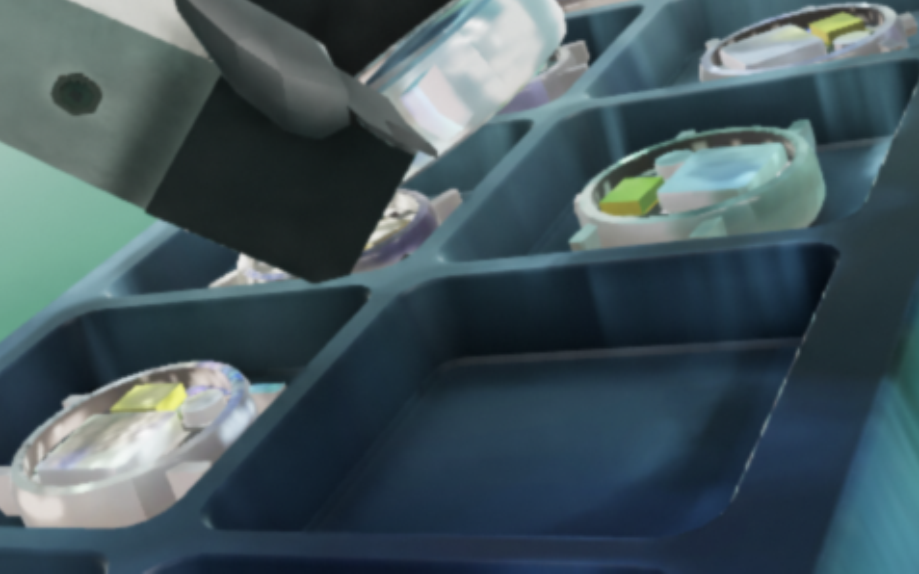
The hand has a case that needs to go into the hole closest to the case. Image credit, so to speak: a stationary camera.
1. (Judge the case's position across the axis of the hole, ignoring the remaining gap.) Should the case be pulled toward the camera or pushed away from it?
pulled
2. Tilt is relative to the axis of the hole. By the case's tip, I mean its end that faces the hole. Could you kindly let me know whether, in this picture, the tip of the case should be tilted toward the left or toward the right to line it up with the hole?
The tip should be tilted toward the left.
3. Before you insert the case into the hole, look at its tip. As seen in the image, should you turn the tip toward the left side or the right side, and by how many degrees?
The left side, 20 degrees
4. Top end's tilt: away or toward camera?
away
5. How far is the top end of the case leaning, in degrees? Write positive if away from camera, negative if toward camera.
+7°
